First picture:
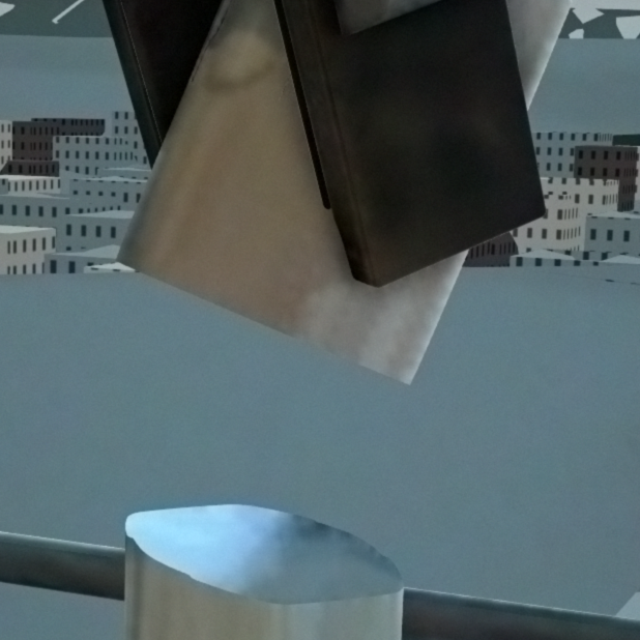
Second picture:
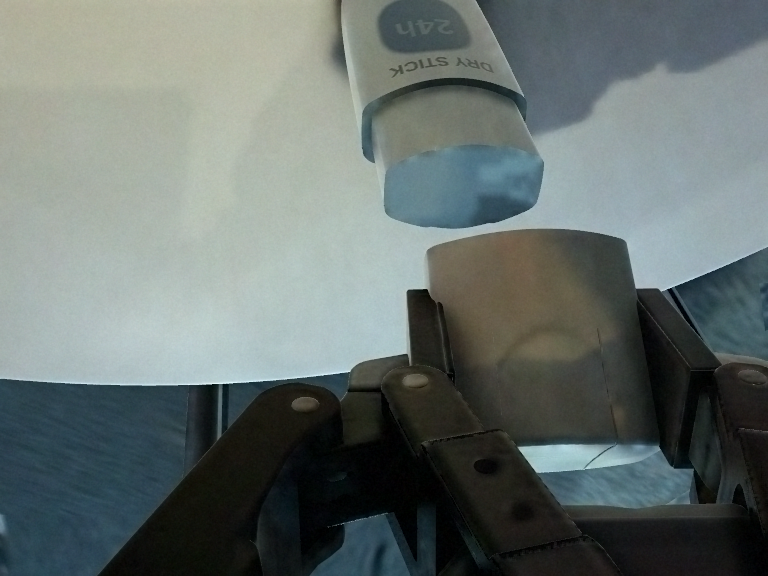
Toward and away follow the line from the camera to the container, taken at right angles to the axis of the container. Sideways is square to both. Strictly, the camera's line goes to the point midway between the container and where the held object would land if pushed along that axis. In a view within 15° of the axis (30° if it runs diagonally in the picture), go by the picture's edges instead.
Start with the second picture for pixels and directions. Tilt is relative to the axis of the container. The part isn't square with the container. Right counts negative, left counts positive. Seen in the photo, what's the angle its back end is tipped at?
12°
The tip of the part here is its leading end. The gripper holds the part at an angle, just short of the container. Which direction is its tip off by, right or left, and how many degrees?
Right, 12 degrees
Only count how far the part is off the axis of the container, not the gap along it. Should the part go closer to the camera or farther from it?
Closer
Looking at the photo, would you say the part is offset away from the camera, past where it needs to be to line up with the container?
Yes
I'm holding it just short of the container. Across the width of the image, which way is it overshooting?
To the right.
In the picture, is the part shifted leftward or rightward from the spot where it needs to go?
It's shifted rightward.
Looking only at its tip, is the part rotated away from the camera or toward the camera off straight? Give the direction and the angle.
Toward the camera, 19°
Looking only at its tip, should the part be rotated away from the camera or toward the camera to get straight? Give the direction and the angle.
Away from the camera, 19°
